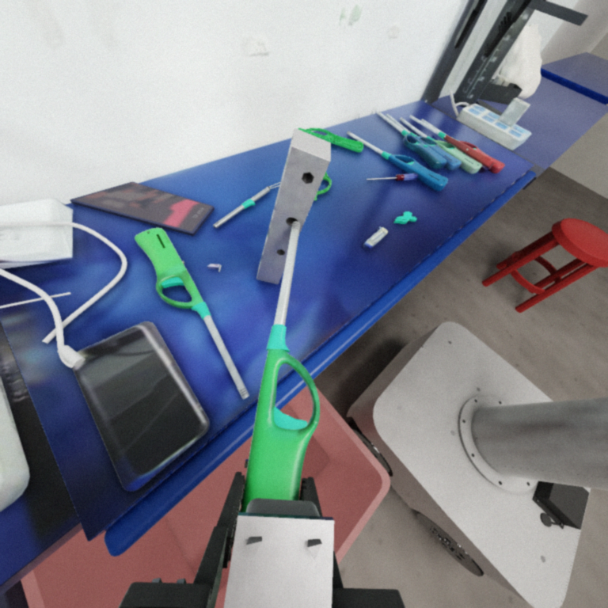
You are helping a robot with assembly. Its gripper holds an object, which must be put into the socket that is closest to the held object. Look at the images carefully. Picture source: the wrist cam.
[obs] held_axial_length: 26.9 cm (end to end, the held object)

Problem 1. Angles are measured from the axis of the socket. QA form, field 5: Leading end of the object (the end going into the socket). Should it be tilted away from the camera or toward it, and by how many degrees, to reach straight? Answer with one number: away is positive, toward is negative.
5°
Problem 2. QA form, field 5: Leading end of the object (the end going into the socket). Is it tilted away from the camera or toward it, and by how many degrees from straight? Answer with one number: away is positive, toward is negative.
-5°
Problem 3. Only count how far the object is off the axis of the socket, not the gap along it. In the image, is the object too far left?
No
